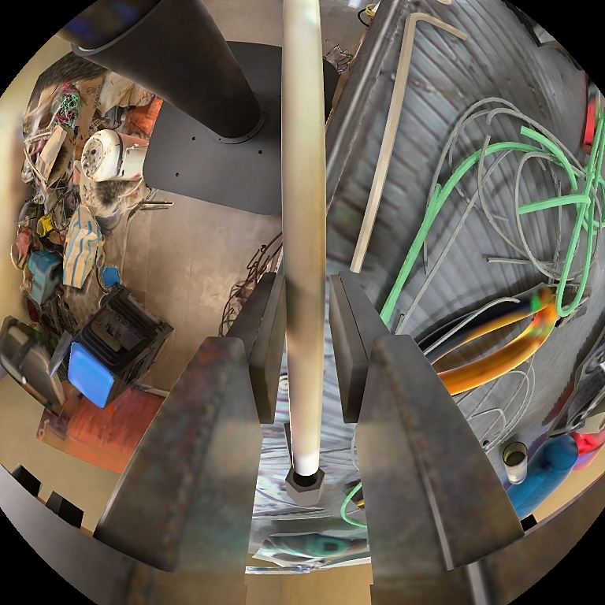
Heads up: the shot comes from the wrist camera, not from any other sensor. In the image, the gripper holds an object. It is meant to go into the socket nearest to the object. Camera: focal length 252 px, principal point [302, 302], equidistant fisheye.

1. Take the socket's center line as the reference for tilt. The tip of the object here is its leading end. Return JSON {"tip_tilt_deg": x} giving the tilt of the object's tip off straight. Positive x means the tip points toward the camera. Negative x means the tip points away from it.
{"tip_tilt_deg": 4}
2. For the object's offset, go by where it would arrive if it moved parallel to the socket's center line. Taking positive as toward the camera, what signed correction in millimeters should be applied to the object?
-2 mm
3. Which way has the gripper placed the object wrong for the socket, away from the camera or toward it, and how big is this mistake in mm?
Toward the camera, 2 mm.
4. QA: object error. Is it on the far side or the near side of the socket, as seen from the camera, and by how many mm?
Near side, 2 mm
